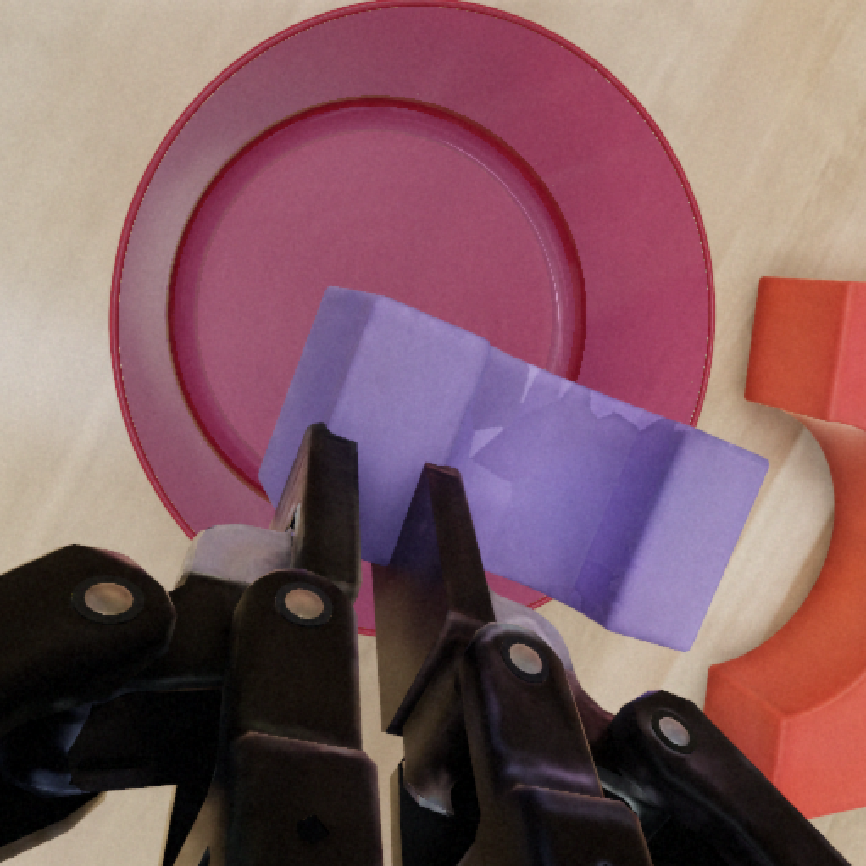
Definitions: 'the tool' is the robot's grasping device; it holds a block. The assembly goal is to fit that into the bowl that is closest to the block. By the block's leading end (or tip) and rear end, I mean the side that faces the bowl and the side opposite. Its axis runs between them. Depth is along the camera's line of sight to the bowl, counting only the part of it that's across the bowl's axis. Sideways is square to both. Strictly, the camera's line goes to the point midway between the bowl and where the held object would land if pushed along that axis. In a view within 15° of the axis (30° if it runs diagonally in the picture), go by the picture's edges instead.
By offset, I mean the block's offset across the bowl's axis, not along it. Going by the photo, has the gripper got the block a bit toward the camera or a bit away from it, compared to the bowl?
A bit away from the camera, 12.7 mm.

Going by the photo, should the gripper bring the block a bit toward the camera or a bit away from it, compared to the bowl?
A bit toward the camera, 12.7 mm.

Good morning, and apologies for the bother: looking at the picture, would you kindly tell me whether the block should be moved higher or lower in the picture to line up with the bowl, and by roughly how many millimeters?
Higher, by 16.0 mm
